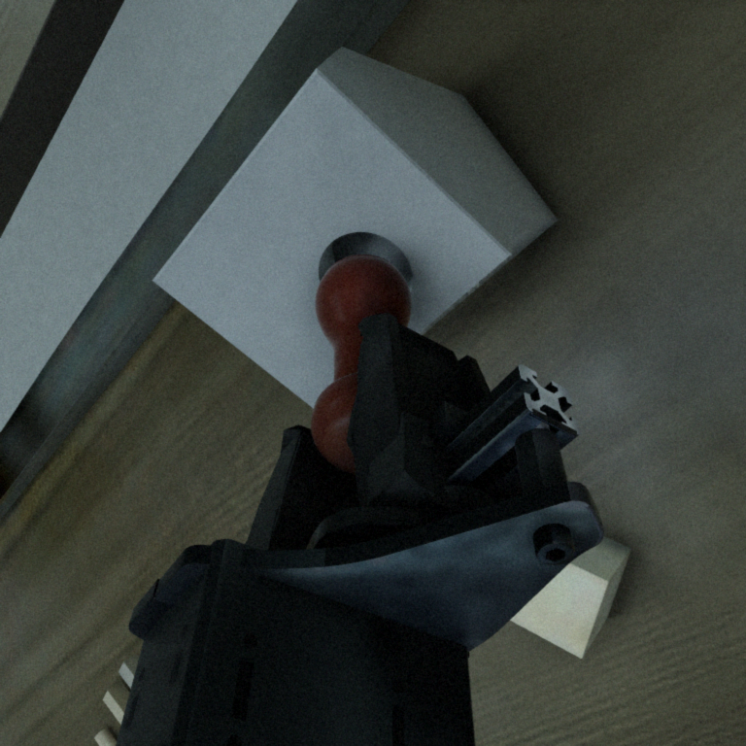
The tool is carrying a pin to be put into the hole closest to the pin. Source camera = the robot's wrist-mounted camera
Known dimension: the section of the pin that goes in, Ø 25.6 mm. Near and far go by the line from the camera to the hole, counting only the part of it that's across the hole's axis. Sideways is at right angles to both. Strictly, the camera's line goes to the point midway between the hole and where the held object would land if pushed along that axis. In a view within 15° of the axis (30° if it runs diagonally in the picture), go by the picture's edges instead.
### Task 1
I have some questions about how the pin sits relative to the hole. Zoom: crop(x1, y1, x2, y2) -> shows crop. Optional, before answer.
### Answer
crop(310, 200, 470, 360)
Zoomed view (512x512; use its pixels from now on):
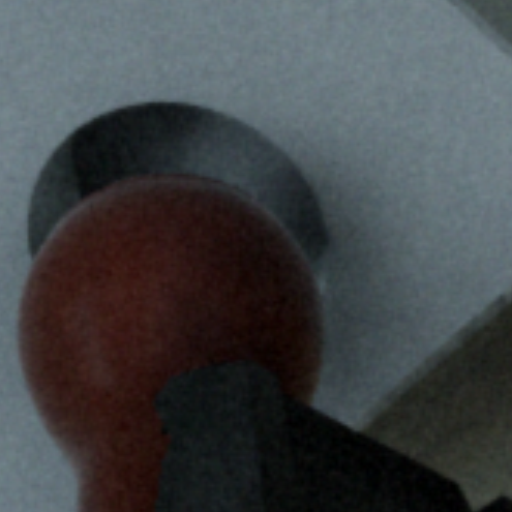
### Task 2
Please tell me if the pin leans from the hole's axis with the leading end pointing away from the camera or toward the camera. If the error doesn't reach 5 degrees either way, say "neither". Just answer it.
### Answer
Toward
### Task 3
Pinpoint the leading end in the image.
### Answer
(165, 270)
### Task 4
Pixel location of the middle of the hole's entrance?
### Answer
(176, 246)
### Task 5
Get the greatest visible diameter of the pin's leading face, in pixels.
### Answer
262 px
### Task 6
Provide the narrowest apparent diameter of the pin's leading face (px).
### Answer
198 px
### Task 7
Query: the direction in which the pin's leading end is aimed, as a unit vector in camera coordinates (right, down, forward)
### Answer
[-0.06, -0.75, 0.66]
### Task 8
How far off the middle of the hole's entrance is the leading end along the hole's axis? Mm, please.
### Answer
4.3 mm
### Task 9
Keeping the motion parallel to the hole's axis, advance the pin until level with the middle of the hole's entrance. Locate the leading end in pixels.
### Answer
(175, 247)
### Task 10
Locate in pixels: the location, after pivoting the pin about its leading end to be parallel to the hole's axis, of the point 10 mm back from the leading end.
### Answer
(141, 326)
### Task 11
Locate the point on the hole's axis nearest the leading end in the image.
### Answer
(166, 268)
